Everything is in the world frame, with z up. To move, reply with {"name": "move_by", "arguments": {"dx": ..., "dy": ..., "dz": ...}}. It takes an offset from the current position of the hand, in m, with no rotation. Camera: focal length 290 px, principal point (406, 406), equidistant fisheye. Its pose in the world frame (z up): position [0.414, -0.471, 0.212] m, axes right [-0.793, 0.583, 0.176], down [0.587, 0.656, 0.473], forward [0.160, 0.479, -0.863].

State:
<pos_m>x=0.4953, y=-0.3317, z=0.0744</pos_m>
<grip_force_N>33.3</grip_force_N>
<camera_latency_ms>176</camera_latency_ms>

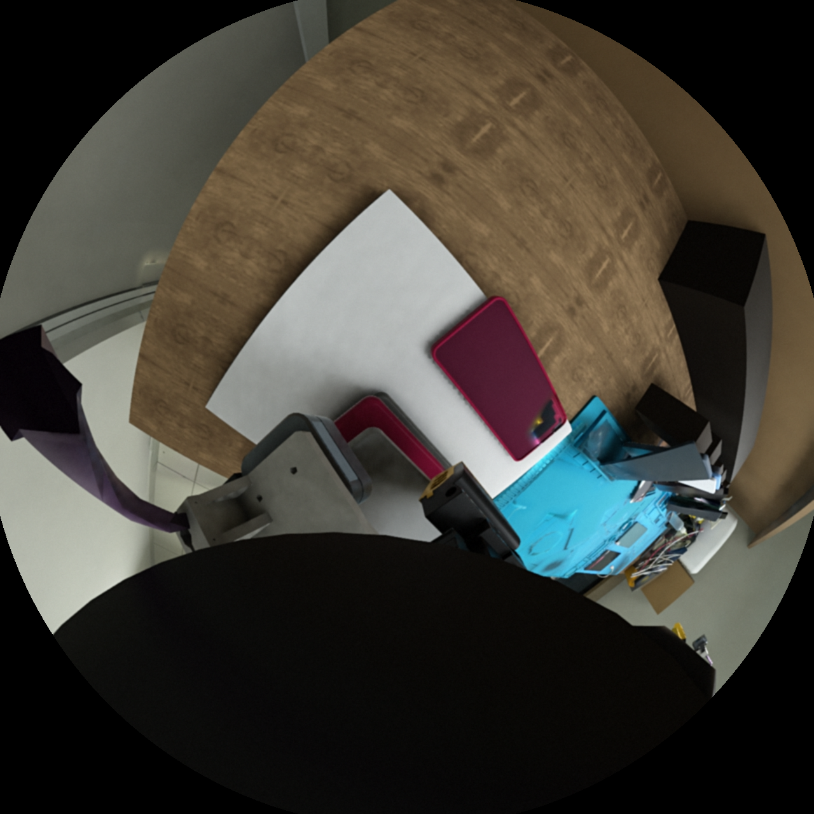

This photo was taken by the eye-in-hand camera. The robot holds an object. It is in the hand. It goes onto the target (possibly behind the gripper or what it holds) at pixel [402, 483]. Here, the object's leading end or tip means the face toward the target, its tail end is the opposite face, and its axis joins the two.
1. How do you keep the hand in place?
{"name": "move_by", "arguments": {"dx": 0.0000, "dy": 0.0000, "dz": 0.0000}}
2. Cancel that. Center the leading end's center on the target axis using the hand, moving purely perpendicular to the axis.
{"name": "move_by", "arguments": {"dx": -0.0031, "dy": 0.0107, "dz": 0.0000}}
